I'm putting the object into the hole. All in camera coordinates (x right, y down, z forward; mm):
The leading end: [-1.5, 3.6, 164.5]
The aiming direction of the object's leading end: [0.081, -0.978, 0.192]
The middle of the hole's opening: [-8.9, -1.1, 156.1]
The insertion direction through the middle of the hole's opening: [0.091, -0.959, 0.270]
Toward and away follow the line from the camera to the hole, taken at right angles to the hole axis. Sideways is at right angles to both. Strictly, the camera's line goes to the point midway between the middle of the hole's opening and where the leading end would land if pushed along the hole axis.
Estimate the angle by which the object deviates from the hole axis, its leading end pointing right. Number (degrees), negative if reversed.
-1
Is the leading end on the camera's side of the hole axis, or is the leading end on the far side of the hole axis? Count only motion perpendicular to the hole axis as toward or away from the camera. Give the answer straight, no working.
Far side
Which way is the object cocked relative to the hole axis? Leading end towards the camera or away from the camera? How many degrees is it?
Towards, 5 deg
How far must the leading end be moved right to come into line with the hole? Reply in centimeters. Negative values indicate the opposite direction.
-0.8
